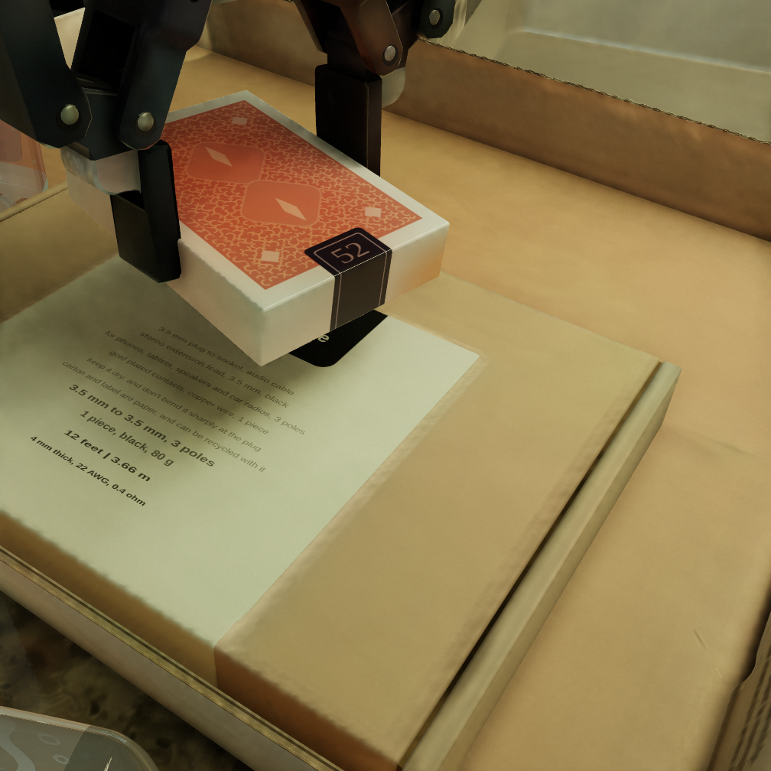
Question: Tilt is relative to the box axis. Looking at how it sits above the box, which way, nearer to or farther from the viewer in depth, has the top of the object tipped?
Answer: Toward the viewer
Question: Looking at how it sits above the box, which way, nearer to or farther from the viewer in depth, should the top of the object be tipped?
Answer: Away from the viewer
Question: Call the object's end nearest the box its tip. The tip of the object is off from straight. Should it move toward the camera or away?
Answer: toward
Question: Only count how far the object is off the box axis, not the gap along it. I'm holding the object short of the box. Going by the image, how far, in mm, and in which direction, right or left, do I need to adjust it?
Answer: 8.1 mm, left
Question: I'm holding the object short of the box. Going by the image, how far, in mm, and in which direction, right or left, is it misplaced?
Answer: 8.1 mm, right
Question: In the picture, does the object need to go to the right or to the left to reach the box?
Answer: It needs to go to the left.
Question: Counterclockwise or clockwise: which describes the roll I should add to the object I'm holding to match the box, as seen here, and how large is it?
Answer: Counterclockwise, 13.7°.
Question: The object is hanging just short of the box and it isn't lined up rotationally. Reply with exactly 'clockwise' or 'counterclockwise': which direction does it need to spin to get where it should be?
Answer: counterclockwise
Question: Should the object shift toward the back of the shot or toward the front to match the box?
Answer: Toward the front
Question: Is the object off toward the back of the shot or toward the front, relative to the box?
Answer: Toward the back
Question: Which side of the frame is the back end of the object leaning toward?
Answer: Right
